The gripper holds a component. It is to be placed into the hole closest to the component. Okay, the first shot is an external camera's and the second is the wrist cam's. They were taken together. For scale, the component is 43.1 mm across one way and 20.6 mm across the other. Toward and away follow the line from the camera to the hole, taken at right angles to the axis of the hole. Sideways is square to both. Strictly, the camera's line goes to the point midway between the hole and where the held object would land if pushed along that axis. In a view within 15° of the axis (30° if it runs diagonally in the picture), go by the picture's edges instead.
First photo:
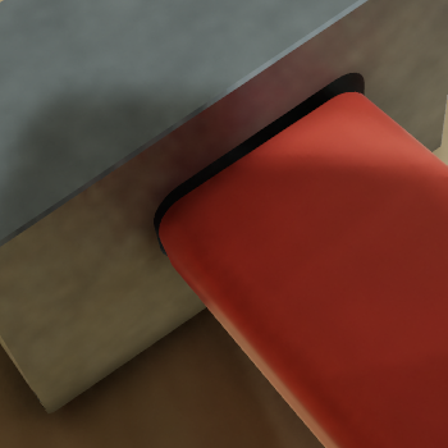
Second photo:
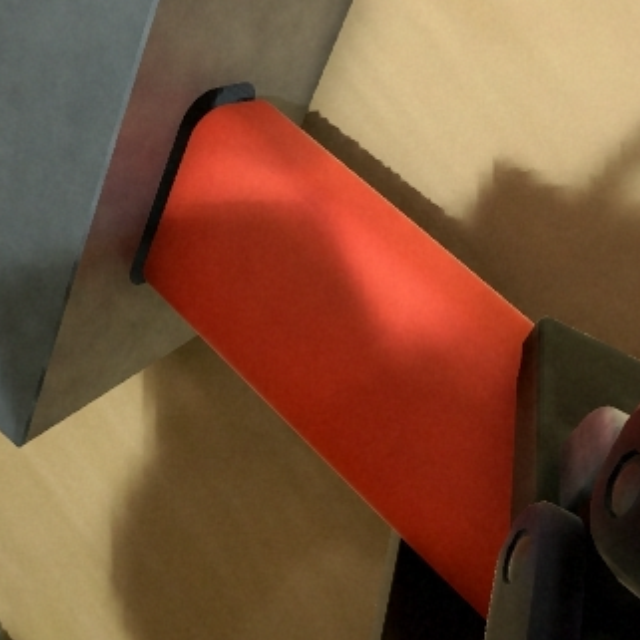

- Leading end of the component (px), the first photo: [266, 182]
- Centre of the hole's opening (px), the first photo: [261, 167]
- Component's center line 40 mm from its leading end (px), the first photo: [425, 342]
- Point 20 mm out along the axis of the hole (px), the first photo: [339, 245]
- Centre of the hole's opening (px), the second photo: [192, 186]
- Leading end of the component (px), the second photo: [205, 193]
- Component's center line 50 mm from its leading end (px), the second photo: [392, 364]
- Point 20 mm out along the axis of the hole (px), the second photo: [272, 241]
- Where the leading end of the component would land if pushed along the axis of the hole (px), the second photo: [197, 187]
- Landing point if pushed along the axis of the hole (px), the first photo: [258, 174]

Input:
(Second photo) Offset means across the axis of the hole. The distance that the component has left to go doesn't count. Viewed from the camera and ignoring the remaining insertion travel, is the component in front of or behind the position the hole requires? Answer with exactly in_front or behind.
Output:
behind

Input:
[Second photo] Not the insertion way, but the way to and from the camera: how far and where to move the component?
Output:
1.9 mm closer to the camera

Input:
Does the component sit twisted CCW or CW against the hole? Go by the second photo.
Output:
It sits twisted 3° CCW.

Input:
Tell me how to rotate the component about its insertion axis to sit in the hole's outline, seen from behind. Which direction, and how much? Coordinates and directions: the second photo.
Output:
Clockwise, 3 degrees

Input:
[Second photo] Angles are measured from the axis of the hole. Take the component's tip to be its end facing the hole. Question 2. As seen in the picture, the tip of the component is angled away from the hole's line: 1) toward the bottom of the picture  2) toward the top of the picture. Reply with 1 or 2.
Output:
2

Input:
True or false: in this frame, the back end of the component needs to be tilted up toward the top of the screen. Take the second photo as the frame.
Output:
True

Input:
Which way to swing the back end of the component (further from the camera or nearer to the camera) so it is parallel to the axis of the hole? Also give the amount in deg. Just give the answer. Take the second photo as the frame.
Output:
Further, 5°

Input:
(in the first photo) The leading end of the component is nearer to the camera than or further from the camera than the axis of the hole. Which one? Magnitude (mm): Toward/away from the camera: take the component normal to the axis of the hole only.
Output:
Further, 1.4 mm

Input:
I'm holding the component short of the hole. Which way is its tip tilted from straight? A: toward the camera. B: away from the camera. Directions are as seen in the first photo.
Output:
B

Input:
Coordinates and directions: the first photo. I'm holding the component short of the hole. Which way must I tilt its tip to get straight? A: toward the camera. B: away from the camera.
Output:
A
